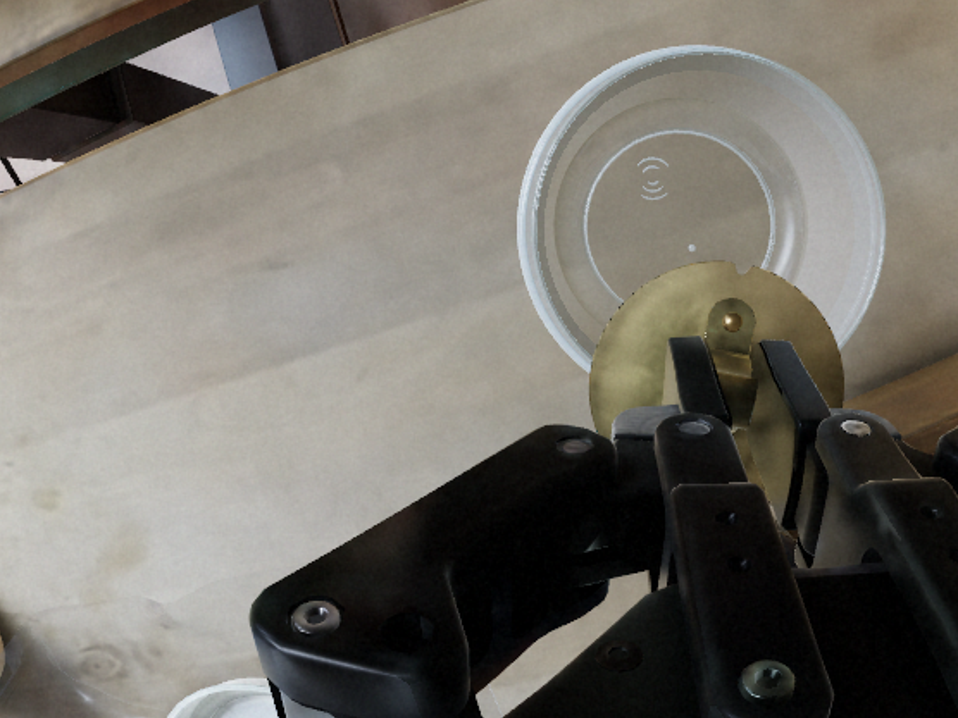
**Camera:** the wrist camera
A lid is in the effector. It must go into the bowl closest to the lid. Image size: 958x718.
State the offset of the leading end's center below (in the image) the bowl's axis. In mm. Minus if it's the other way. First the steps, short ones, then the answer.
Leading end at (717, 388), bowl at (714, 229)
Gap along the axis ≈ 5.8 mm
Pushed straight in, it lands at (713, 383)
Its miss has a component of 155.1 px down in the image
Scale that way ≈ 4.21 px/mm
Offset = 155.1 / 4.21 = 36.8 mm
Final answer: 36.8

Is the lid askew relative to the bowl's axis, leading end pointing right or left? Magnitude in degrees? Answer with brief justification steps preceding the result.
Leading end at (717, 388)
30 mm back along its center line: (727, 404)
If it were straight, that would be at (742, 419)
The difference has a component of 15.2 px left
At about 4.95 px/mm, that's 15.2 / 4.95 = 3.1 mm
Its back end leans asin(3.1 / 30) = 6° that way, so its leading end points right
Final answer: right, 6 degrees

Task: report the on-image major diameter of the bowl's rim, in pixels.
350 px

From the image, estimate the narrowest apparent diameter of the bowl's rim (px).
341 px

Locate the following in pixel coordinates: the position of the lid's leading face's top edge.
(718, 260)

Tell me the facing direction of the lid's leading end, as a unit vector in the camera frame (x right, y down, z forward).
[0.11, 0.06, 0.99]

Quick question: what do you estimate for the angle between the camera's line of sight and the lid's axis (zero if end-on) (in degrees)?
7 degrees

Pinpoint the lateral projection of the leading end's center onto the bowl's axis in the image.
(718, 229)
